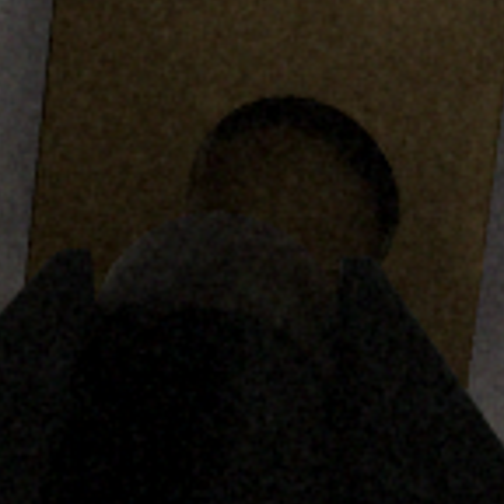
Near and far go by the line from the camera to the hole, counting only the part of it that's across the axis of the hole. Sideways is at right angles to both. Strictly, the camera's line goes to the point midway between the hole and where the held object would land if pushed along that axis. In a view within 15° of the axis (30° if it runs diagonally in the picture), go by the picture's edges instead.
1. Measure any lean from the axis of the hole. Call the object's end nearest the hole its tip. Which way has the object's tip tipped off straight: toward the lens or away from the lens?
Away from the lens, by 4.9°.
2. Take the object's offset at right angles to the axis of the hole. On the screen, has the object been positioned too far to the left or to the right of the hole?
It has been positioned too far to the left.
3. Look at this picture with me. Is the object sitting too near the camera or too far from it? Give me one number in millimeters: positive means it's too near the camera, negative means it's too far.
-3 mm
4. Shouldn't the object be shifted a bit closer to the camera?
Yes
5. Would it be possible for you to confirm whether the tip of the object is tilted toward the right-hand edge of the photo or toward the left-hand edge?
It is tilted toward the left-hand edge.
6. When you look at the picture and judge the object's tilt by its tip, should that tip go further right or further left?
The tip should go further right.
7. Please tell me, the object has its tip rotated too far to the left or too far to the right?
Too far to the left.
